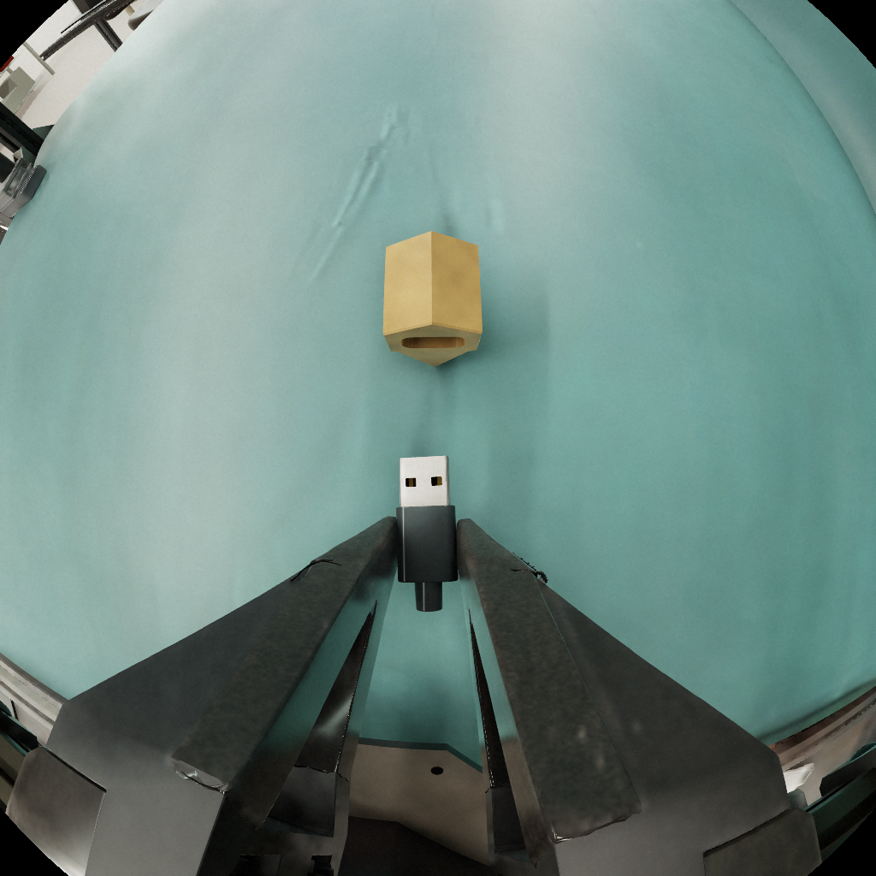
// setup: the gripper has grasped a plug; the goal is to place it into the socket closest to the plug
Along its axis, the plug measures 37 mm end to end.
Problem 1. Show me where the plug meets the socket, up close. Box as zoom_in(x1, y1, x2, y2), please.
zoom_in(200, 280, 640, 720)
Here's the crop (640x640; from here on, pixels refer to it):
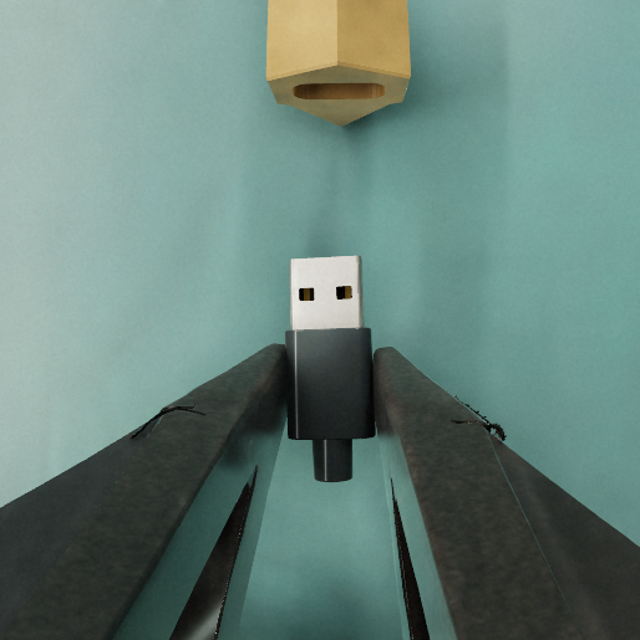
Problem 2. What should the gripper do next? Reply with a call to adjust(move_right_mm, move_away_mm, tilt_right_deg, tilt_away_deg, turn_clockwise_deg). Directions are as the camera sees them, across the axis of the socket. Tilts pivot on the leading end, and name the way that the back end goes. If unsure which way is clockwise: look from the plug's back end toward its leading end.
adjust(2.5, 5.2, -1, 10, 0)
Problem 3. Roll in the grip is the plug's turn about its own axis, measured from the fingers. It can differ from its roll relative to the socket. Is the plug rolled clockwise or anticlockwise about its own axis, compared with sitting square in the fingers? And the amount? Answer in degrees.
4° anticlockwise
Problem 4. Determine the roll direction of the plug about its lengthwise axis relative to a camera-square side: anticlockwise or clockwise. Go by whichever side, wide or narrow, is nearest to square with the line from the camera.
anticlockwise
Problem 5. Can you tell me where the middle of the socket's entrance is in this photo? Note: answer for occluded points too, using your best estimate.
(339, 91)
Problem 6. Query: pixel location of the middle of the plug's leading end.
(326, 259)
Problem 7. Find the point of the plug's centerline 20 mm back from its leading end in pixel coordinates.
(329, 378)
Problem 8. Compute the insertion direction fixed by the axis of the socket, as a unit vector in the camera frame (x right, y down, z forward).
[-0.01, -1.00, 0.07]
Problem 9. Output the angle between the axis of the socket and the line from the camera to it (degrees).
72
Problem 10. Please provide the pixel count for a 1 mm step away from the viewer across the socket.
1.6
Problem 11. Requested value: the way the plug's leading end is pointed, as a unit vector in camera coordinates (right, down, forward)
[-0.04, -0.97, 0.24]
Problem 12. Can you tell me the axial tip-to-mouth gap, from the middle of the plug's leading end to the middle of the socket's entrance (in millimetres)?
31.2
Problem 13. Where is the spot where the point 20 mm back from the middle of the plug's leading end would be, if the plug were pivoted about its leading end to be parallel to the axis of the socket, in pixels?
(327, 376)
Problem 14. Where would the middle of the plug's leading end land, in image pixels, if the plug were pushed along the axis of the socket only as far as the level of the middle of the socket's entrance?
(325, 82)
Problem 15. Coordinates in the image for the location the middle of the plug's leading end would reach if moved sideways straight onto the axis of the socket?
(340, 260)
